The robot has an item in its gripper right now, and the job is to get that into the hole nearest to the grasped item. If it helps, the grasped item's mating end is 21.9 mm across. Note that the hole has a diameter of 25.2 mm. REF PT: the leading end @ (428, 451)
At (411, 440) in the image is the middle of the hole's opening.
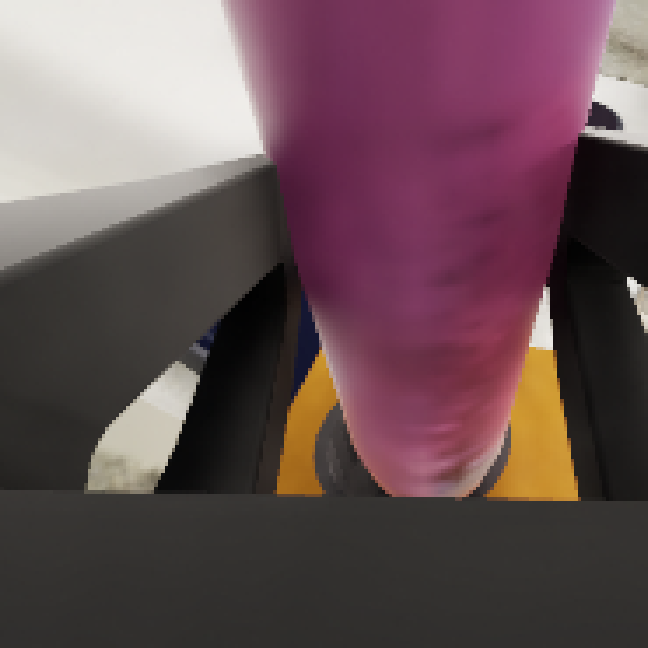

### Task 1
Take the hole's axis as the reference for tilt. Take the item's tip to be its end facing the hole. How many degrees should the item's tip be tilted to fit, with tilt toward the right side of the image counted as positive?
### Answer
7.1°
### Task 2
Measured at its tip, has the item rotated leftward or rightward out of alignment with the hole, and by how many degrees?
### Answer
Leftward, 7.1°
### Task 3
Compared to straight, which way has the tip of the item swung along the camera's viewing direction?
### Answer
Away from the camera
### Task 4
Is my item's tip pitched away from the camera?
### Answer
Yes.
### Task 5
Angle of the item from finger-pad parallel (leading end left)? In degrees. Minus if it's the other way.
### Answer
-1.4
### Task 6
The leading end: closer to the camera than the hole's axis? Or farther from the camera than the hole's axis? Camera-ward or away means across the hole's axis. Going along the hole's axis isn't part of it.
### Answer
closer
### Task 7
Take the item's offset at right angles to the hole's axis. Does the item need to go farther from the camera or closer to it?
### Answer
Farther from the camera, by 6 mm.
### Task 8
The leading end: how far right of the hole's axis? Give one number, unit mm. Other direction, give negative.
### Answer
2
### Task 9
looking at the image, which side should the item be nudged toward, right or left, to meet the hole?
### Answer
left
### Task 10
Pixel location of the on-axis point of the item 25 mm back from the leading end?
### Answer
(426, 334)
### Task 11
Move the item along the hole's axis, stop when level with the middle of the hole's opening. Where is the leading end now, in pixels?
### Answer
(432, 468)
